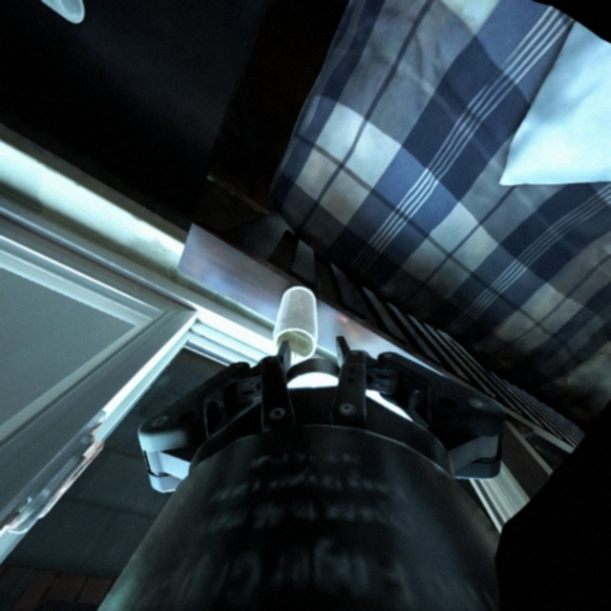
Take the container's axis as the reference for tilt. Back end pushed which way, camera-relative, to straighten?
Away from the camera.
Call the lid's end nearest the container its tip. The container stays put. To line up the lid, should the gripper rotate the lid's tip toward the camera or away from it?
Rotate the tip 3° toward the camera.
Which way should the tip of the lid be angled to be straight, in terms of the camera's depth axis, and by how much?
Toward the camera, 3°
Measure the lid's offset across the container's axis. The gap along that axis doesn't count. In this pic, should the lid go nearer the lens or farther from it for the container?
Nearer
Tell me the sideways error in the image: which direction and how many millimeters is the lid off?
Right, 17.3 mm
